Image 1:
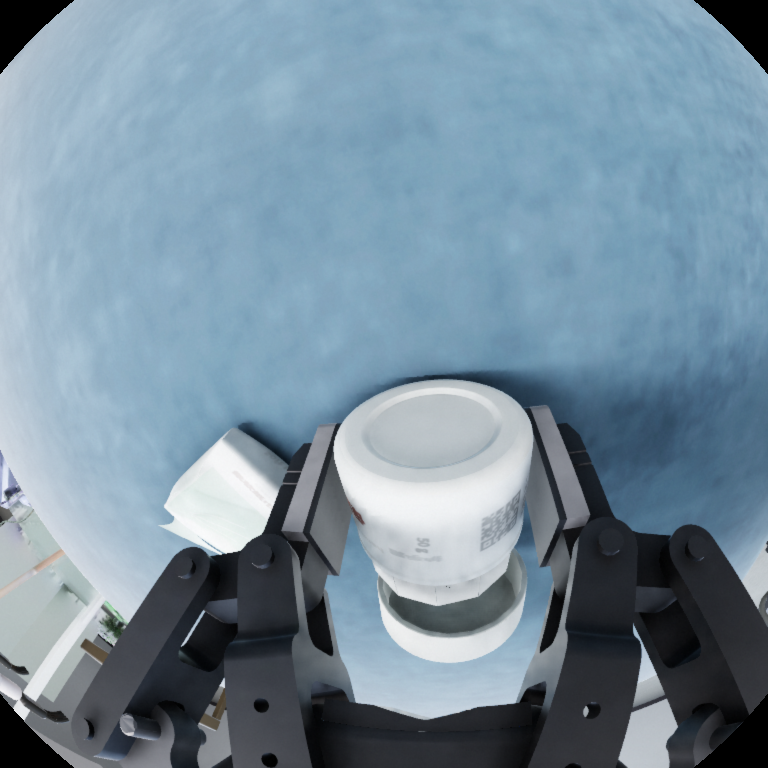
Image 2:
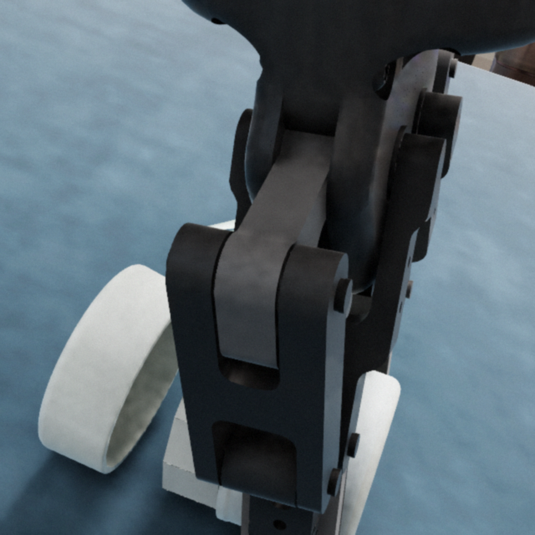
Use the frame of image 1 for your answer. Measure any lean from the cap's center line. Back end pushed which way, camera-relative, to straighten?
Away from the camera.
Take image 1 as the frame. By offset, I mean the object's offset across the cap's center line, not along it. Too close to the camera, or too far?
Too far.
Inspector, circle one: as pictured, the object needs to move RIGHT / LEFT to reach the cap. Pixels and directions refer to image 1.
Right
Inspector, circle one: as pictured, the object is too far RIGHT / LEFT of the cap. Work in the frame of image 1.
Left
